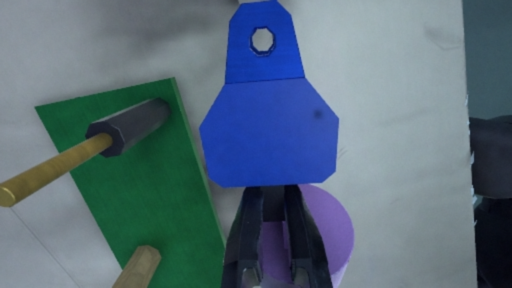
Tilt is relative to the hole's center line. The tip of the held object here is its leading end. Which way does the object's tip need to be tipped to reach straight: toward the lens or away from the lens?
Away from the lens, by 16°.
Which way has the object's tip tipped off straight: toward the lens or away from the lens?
Toward the lens, by 16°.
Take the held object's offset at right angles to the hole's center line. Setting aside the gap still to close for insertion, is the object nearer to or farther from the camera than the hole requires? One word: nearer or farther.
farther
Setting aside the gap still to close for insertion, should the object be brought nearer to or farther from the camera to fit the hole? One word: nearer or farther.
nearer
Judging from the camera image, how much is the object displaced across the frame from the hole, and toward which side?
12.7 mm toward the left
